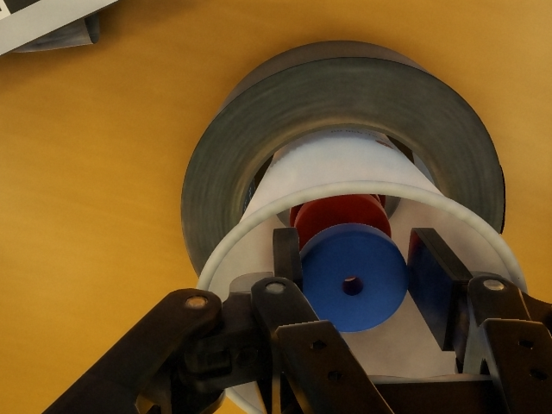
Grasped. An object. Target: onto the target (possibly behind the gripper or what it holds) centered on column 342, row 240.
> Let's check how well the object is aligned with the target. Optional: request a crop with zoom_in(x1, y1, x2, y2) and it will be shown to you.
zoom_in(240, 170, 470, 400)
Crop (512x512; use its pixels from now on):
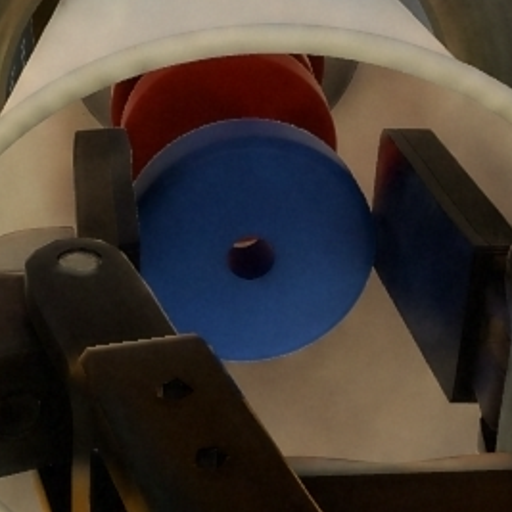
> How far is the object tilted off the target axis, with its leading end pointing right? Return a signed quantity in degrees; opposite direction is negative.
-5
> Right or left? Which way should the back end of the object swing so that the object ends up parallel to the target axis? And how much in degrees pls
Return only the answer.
left, 5°
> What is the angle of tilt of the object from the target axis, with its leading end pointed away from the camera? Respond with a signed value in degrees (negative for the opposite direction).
4
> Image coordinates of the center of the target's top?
(228, 157)
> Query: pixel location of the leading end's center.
(240, 226)
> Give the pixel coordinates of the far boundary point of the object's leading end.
(256, 328)
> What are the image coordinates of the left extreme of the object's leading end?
(121, 247)
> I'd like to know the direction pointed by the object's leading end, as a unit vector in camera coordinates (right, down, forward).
[-0.03, -0.35, 0.94]
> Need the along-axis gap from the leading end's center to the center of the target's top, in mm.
22.1 mm
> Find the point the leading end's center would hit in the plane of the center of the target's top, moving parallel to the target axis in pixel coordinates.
(229, 155)
